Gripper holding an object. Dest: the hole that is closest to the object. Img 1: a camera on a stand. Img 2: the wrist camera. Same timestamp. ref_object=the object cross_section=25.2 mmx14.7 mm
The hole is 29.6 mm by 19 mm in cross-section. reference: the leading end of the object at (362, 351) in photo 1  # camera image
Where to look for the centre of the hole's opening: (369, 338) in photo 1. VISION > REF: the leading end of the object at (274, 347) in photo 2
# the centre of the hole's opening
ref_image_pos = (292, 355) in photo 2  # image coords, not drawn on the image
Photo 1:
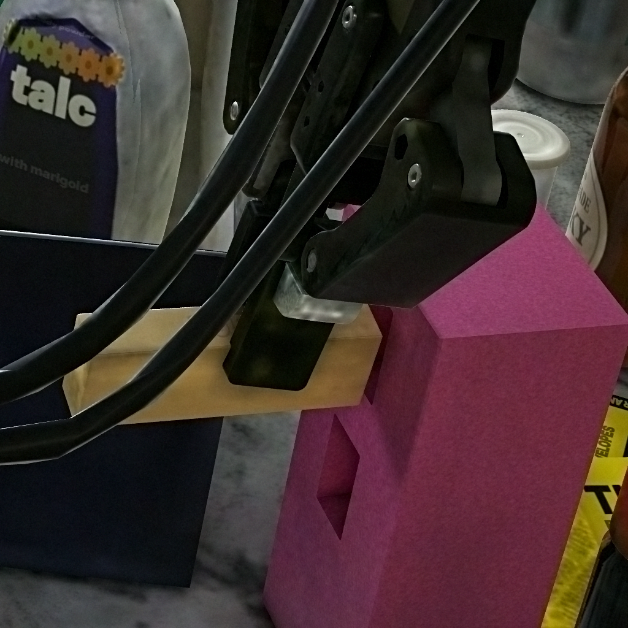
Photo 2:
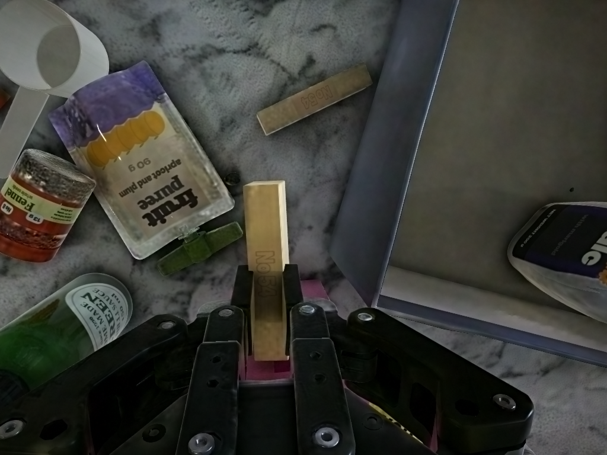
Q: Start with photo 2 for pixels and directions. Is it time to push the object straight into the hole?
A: Not yet. Twist the object 9 deg counterclockwise, as seen from its tail end. Shift the object 8 mm right and 3 mm to the far side. Then push it straight in.
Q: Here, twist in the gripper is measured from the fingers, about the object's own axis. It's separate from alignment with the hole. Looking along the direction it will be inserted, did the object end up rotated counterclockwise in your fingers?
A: No
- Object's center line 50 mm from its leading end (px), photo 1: (175, 364)
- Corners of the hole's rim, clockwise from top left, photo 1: (366, 270), (393, 313), (371, 406), (345, 362)
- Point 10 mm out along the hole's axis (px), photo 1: (333, 341)
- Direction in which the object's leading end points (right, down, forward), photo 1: [0.93, -0.06, 0.37]
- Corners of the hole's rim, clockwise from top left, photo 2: (271, 343), (309, 339), (317, 368), (273, 373)
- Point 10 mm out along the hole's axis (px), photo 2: (291, 334)
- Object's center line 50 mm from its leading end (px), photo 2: (268, 240)
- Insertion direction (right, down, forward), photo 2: [0.06, 0.98, 0.17]
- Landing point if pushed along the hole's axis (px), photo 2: (275, 359)
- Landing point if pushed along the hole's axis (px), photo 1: (382, 349)
